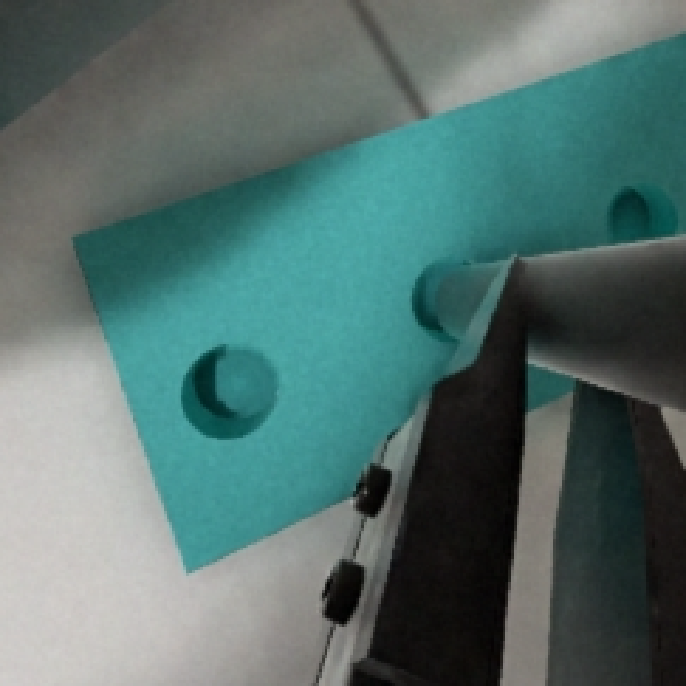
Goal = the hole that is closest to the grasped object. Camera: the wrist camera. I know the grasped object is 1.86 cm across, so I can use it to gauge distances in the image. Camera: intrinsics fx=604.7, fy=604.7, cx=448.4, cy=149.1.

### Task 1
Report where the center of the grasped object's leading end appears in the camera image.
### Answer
(470, 303)
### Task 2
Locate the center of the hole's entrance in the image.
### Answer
(453, 299)
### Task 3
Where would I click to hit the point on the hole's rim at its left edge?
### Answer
(411, 300)
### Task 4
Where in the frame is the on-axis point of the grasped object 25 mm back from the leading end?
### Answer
(500, 305)
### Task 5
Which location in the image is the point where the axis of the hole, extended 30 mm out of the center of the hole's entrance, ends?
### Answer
(484, 320)
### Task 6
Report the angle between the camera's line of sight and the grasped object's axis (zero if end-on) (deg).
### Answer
15
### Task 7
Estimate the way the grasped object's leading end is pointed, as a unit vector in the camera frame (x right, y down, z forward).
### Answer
[-0.23, 0.22, 0.95]
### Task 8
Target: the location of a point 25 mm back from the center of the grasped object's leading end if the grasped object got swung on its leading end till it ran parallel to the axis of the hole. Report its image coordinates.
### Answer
(499, 321)
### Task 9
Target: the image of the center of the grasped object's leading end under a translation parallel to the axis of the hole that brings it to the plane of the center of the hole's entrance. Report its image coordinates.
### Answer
(465, 300)
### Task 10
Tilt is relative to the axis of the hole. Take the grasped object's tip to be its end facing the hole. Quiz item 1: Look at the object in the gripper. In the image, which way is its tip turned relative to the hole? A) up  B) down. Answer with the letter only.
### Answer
B
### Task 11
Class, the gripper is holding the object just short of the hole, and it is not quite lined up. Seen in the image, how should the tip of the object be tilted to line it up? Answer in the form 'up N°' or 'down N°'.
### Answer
up 7°
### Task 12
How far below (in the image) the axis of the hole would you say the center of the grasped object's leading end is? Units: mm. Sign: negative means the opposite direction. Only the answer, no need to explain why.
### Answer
0.3
